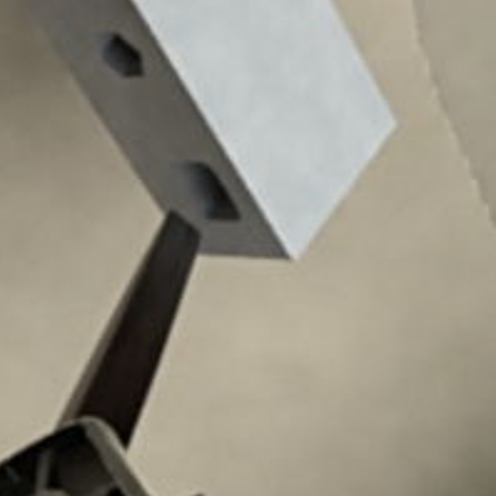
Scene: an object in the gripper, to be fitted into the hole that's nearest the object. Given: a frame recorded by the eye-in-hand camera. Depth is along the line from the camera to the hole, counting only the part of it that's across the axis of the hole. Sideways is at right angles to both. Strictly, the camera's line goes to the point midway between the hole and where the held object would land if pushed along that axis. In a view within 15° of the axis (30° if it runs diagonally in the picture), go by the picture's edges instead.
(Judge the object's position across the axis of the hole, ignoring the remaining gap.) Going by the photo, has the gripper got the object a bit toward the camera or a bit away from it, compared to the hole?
A bit away from the camera, 3 mm.
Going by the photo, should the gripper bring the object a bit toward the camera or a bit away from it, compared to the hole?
A bit toward the camera, 3 mm.
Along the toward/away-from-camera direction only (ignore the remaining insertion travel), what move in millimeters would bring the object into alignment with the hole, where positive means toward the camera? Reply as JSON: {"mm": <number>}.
{"mm": 3}
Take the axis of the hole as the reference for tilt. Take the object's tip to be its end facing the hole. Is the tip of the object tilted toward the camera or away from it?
away
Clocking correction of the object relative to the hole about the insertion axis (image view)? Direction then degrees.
CW 21 deg
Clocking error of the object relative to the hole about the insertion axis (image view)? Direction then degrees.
CCW 21 deg
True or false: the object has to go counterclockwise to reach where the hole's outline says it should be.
False.
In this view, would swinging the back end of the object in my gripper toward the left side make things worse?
No
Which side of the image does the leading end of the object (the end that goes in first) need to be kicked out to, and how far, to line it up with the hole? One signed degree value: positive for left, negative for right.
-11°
